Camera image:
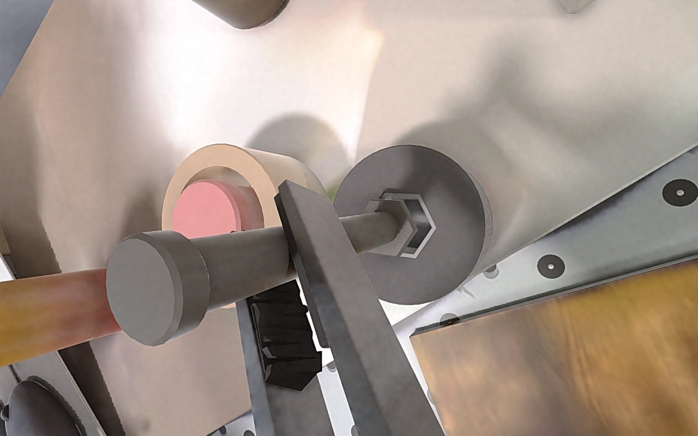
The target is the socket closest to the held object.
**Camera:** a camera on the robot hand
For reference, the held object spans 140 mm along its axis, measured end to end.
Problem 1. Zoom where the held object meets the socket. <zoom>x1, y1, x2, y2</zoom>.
<zoom>160, 60, 450, 350</zoom>
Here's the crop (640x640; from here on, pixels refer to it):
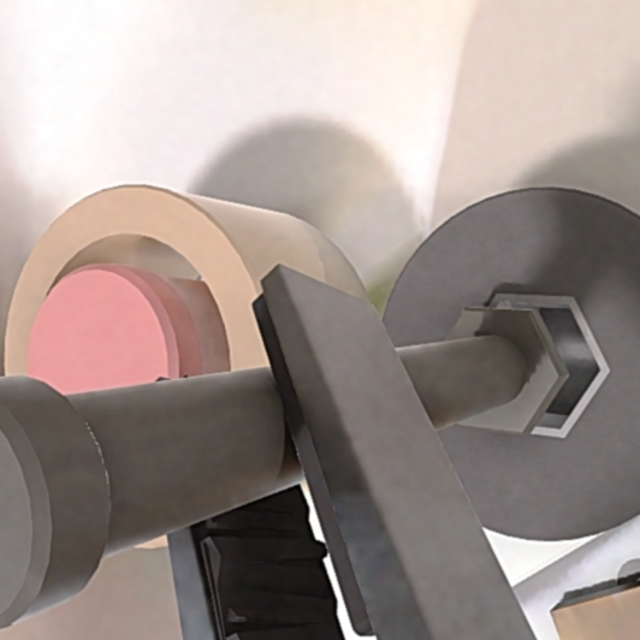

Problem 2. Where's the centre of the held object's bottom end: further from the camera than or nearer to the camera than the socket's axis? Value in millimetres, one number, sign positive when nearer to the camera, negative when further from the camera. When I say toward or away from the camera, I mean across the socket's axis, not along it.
-4.9

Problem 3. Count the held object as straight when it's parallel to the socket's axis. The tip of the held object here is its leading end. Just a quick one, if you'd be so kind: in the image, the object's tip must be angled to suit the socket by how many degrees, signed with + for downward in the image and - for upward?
+3°

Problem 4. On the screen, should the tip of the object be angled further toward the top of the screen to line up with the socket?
No

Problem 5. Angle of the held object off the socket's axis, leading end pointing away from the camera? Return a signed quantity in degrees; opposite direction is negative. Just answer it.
1
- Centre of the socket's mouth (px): x=529, y=364
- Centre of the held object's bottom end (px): x=502, y=368
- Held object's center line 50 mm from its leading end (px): x=414, y=388
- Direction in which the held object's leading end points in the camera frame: [0.43, -0.05, 0.90]

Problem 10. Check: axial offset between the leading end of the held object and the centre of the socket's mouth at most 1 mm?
No
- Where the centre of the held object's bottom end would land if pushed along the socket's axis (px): x=511, y=367
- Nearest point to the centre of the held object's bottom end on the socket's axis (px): x=521, y=364
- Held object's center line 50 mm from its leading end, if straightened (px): x=409, y=374
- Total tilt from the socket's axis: 3 deg
